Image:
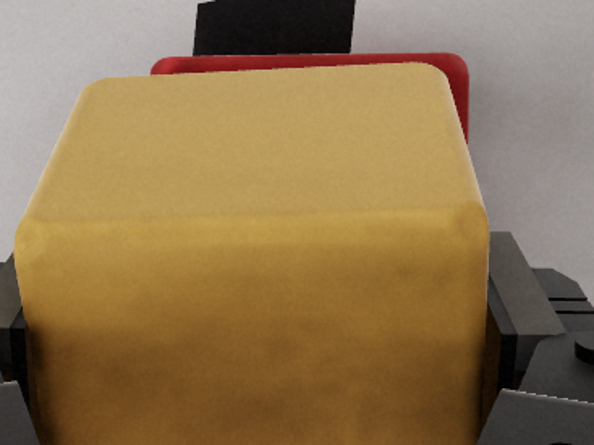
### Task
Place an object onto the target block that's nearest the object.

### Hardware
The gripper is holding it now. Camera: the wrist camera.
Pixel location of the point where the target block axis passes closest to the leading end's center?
(313, 215)
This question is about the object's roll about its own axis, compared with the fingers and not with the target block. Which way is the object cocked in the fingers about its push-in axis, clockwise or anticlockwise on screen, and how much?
anticlockwise, 3°
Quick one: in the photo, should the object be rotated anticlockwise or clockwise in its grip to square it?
It should be rotated clockwise in its grip.
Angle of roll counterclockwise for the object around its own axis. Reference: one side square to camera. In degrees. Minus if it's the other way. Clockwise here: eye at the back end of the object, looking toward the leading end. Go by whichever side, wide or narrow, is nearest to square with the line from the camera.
6
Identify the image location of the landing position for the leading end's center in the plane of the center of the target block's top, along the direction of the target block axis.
(268, 224)
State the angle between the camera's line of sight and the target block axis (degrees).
3
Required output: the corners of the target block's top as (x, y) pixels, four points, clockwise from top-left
(149, 57), (470, 52), (467, 366), (154, 368)
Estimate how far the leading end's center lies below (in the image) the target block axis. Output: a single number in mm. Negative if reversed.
1.8
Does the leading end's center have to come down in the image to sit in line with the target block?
No
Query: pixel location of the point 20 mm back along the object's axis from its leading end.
(265, 298)
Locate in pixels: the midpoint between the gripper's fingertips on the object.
(265, 311)
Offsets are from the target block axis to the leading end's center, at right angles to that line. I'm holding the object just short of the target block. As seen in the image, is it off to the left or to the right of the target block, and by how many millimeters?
To the left, 6.2 mm
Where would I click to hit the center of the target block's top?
(309, 213)
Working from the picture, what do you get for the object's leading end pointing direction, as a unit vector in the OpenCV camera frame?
[0.08, -0.49, 0.87]
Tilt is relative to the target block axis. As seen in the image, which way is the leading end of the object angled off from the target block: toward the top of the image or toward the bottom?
top
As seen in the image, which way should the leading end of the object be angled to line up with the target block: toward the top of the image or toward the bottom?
bottom
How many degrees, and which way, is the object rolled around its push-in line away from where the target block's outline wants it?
2° counterclockwise.
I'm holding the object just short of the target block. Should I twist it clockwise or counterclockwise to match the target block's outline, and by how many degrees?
Clockwise, 2 degrees.
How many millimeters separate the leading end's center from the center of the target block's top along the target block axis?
Hard to tell when looking along the axis: probably 7 to 26 mm. A side view would settle it.
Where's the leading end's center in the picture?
(269, 228)
